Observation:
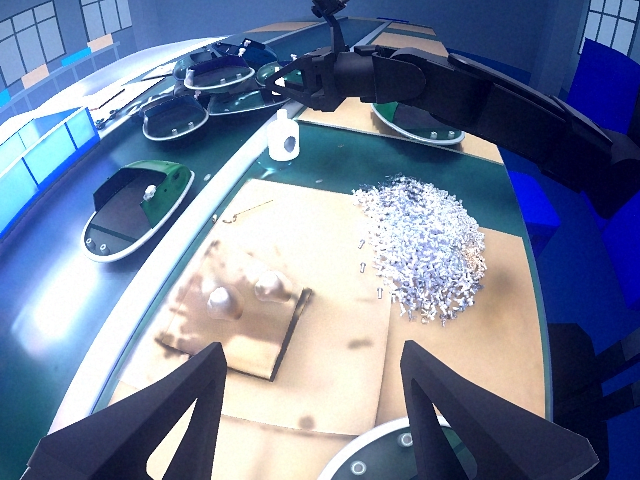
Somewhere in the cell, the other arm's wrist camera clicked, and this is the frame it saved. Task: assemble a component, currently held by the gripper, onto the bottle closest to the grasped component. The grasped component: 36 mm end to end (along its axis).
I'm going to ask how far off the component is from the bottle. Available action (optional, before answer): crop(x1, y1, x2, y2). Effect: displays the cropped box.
crop(230, 20, 330, 120)
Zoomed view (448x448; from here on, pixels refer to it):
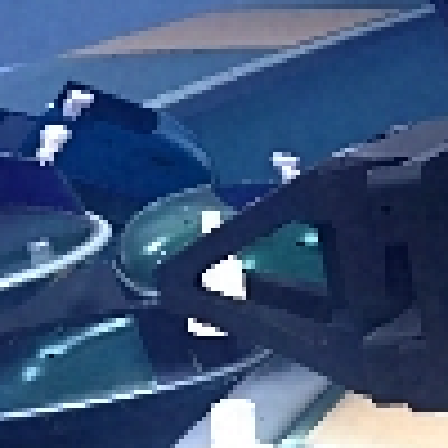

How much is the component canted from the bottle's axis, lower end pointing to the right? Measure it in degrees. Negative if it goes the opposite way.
1

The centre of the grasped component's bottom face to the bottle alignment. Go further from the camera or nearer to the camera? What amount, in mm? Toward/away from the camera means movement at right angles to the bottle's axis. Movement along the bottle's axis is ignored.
Unclear from this view: probably between 3.0 mm nearer and 13.0 mm further. A closer look or another angle would help.
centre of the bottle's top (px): (231, 407)
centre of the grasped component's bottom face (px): (218, 325)
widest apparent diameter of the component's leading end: 57 px
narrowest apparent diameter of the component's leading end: 16 px
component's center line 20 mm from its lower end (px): (212, 264)
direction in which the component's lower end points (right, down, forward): [0.03, 0.68, 0.73]
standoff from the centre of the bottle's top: 28.9 mm
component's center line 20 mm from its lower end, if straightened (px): (213, 264)
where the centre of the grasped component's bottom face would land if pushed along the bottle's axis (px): (225, 411)
